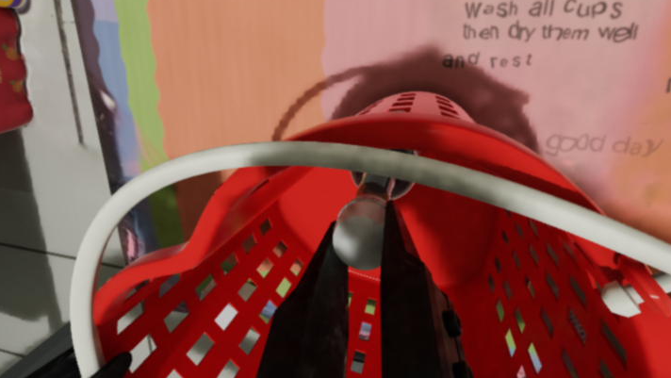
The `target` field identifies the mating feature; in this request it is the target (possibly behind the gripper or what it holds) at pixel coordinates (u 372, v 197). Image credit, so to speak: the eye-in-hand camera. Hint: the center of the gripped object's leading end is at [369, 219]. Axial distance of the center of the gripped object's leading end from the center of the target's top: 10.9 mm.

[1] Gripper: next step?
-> Swing the gripped object's rear end 5° away from the camera, pivoting on its leading end. Shift the gripped object 1.8 mm left and 2.2 mm towards the camera. Then guide it straight on.
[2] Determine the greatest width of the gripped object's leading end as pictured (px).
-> 56 px
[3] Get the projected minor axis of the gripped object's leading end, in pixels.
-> 49 px
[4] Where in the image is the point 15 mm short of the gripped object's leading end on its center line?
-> [361, 243]
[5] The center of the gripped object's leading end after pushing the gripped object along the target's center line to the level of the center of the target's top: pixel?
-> [374, 203]
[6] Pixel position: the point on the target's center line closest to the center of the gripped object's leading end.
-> [366, 213]
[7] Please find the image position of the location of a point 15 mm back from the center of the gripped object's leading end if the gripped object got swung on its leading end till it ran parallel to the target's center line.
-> [360, 247]
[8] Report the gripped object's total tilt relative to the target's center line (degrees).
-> 5°
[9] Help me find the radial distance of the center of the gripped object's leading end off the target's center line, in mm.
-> 2.9 mm
